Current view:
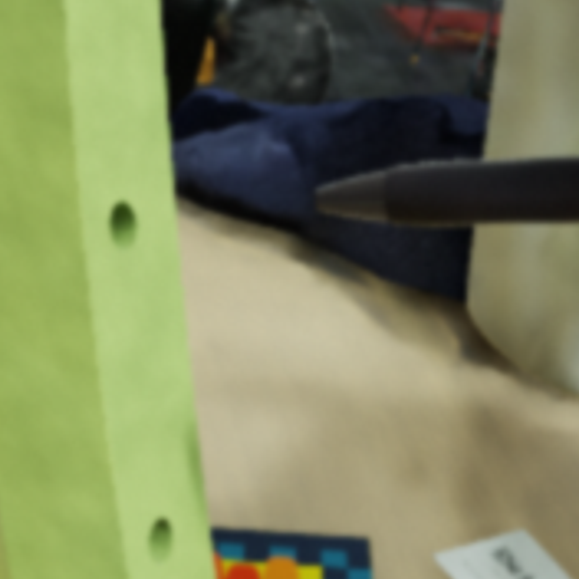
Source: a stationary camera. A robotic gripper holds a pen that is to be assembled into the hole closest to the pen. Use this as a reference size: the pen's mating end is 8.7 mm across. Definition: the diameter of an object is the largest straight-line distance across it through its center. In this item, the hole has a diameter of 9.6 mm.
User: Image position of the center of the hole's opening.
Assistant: (123, 226)

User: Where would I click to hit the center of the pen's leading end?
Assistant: (317, 199)

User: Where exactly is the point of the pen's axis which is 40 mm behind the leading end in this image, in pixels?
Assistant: (542, 190)

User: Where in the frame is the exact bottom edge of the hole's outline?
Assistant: (125, 250)

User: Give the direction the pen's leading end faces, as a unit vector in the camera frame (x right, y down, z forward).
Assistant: [-0.95, -0.02, 0.32]

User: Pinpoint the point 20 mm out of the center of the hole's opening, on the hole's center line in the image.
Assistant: (213, 220)

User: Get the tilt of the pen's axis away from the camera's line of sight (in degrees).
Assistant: 67 degrees

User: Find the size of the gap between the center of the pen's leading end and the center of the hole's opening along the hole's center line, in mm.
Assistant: 41.7 mm

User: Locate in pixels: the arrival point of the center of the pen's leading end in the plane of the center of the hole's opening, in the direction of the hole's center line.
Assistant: (118, 213)

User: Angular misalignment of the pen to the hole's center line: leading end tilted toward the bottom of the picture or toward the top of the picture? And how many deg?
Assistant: 0 degrees

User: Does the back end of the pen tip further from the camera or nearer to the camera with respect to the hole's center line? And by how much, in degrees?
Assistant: 0 degrees

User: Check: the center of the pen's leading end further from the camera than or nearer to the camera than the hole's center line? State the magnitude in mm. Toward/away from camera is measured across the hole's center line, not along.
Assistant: Nearer, 1.4 mm
